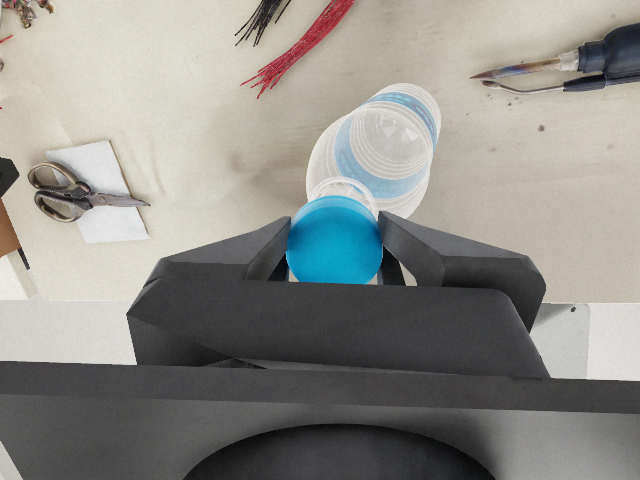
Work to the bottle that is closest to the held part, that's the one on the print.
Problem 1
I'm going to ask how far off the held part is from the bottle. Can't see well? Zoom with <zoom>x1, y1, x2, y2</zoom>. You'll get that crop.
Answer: <zoom>230, 140, 420, 330</zoom>
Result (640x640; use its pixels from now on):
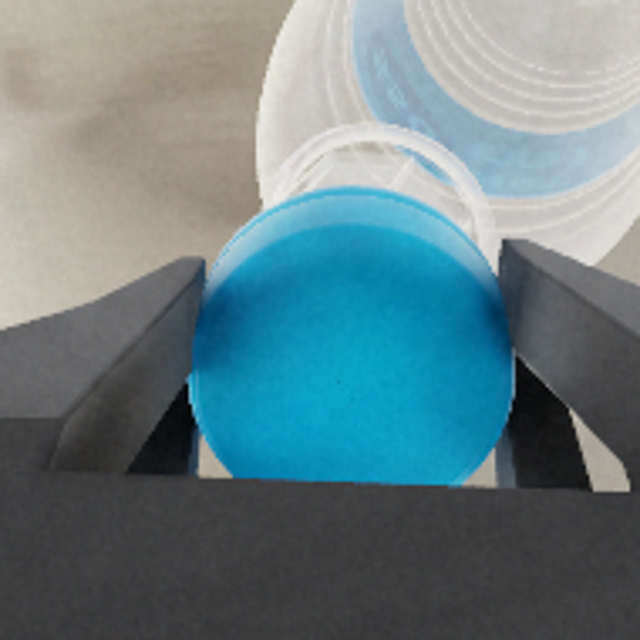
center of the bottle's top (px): (350, 279)
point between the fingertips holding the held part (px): (350, 301)
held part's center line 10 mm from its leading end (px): (350, 369)
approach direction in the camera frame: [0.29, -0.42, 0.86]
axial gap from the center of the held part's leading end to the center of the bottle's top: 22.0 mm
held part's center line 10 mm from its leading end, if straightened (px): (325, 373)
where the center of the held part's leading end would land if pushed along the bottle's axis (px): (399, 255)

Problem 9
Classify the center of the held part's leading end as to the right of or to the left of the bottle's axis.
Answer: right

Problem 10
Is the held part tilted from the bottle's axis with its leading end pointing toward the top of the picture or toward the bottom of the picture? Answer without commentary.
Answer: down

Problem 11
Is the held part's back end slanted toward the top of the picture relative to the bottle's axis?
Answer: yes

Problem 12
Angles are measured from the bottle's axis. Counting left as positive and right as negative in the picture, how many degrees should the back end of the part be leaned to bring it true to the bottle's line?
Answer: 15°

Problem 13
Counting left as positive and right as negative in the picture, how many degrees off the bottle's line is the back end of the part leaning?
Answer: -15°

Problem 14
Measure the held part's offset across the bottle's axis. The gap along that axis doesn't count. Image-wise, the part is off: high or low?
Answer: High

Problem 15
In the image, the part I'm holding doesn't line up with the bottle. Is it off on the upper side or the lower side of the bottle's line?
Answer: upper
